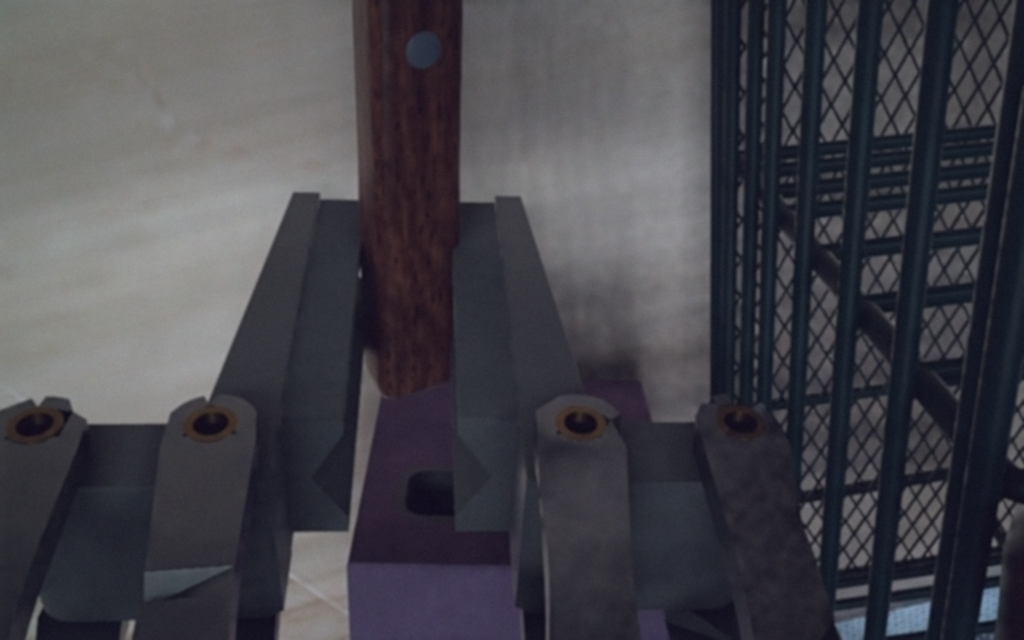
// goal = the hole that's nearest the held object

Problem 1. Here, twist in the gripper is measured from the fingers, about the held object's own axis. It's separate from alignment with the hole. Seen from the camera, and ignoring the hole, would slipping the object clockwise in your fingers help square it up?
Yes
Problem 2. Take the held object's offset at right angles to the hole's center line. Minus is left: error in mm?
-8 mm
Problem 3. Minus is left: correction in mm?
8 mm
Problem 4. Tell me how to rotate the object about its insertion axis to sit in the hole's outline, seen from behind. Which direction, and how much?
Clockwise, 28 degrees
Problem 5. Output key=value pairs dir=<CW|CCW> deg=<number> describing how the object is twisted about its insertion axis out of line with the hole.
dir=CCW deg=28
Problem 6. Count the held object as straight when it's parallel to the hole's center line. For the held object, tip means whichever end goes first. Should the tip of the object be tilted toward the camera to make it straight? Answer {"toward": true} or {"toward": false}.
{"toward": true}
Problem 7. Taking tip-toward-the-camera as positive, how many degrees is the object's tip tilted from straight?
-10 degrees
